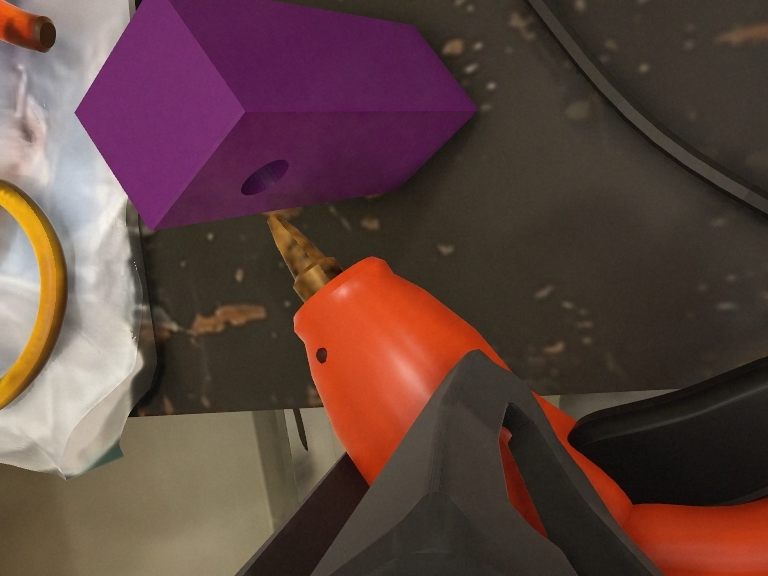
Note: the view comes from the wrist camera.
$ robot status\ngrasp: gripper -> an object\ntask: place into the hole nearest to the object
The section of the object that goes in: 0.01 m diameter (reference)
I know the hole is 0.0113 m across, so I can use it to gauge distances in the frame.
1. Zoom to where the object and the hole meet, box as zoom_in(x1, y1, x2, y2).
zoom_in(90, 90, 370, 370)
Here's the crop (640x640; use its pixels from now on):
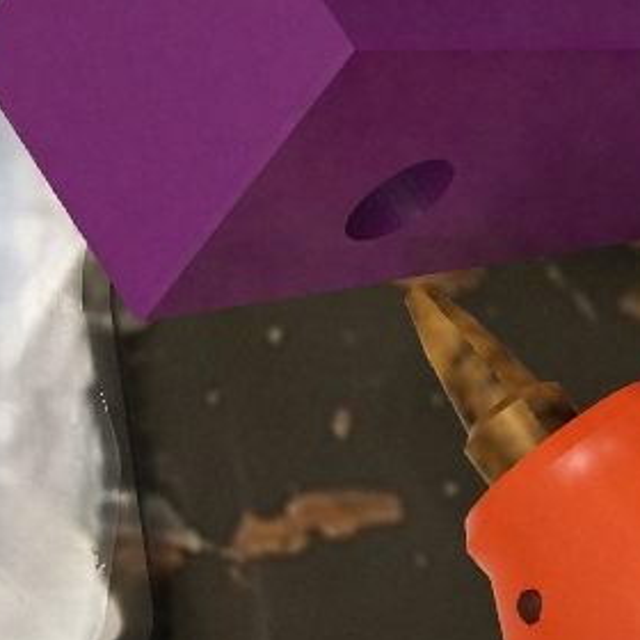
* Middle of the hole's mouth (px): (400, 200)
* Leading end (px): (416, 291)
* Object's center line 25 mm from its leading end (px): (588, 519)
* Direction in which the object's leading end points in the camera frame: [-0.60, -0.79, 0.12]
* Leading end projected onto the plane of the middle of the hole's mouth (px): (363, 213)
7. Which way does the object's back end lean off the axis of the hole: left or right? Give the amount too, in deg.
Right, 3 degrees
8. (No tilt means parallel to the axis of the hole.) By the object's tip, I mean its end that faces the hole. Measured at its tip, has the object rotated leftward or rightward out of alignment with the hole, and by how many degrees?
Leftward, 3°
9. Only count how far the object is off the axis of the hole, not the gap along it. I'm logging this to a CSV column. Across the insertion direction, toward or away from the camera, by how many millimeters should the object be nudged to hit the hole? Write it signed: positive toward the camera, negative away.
-2.4
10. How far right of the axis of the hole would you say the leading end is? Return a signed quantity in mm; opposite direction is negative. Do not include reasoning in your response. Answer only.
-3.3
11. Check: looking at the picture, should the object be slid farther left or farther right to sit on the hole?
Farther right
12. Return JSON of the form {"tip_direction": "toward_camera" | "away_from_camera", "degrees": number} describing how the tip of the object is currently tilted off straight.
{"tip_direction": "toward_camera", "degrees": 3}
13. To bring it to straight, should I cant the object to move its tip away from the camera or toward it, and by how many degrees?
Tip away from the camera, 3°
